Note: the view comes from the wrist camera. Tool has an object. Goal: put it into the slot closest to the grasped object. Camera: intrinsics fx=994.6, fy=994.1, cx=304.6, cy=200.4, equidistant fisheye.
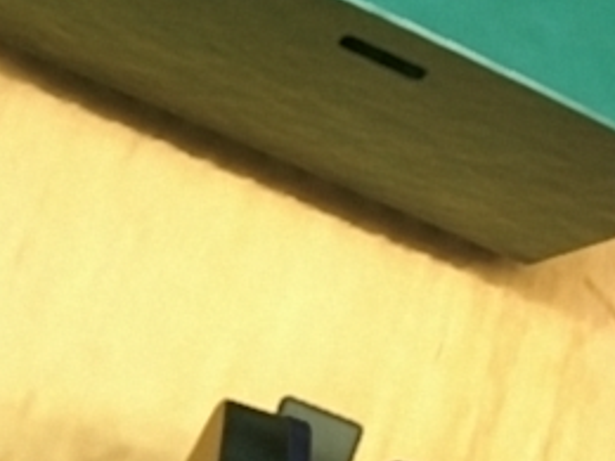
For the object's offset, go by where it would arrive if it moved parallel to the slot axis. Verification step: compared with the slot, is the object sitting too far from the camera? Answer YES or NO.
NO
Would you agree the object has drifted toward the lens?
Yes
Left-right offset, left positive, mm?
-6 mm
